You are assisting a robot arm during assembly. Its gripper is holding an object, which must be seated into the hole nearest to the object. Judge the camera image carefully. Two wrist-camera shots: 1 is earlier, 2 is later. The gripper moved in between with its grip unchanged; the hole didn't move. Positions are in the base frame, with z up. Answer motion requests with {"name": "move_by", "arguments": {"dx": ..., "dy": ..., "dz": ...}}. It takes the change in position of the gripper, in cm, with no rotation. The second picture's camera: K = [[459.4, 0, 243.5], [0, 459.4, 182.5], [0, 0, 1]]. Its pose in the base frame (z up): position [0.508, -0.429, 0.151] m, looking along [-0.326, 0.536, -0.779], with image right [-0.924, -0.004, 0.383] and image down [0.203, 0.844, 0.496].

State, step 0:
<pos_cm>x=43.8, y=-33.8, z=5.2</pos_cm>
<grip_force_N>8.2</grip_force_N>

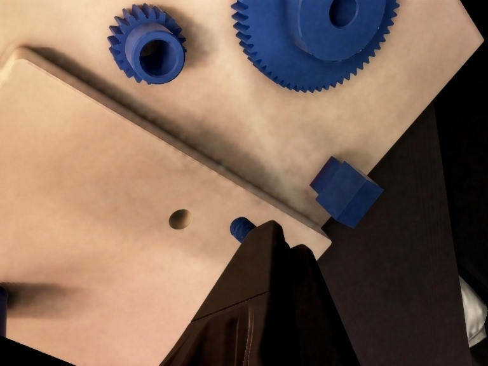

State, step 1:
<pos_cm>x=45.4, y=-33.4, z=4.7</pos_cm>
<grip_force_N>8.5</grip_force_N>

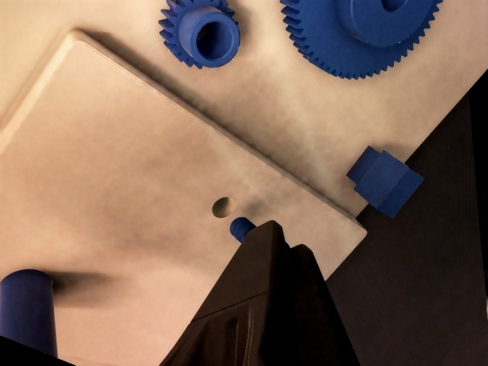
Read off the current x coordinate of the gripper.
45.4
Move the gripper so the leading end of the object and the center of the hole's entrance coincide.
{"name": "move_by", "arguments": {"dx": 0.4, "dy": -0.5, "dz": -0.6}}
